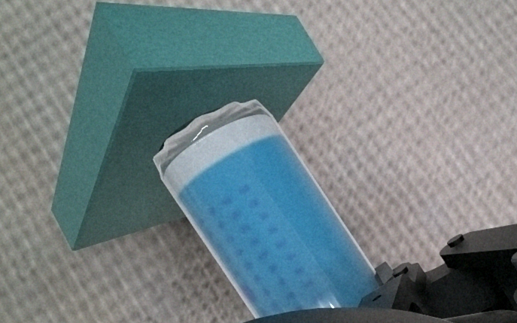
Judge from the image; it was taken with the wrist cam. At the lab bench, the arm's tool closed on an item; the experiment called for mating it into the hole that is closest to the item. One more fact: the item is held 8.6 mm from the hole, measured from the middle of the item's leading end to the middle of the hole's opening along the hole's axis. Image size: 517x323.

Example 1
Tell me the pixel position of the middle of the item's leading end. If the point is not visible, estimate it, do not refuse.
(209, 132)
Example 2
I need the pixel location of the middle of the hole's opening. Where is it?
(214, 138)
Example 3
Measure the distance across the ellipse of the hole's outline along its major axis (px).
115
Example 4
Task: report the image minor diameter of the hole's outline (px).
49
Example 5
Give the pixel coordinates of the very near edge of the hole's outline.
(200, 114)
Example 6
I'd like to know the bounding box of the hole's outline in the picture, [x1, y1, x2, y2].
[157, 104, 264, 169]
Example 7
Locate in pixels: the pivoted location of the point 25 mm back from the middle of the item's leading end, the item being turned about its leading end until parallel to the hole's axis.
(242, 190)
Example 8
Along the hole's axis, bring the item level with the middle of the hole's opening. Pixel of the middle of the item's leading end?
(198, 113)
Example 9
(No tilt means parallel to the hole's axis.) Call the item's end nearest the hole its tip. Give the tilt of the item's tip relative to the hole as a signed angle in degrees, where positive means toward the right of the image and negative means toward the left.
-4°
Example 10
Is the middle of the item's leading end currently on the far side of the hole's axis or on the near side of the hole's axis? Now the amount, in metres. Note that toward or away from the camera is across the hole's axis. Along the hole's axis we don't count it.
0.0255 m to the near side
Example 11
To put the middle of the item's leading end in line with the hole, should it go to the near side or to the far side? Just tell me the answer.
Far side
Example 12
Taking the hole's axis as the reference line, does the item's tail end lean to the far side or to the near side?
Far side
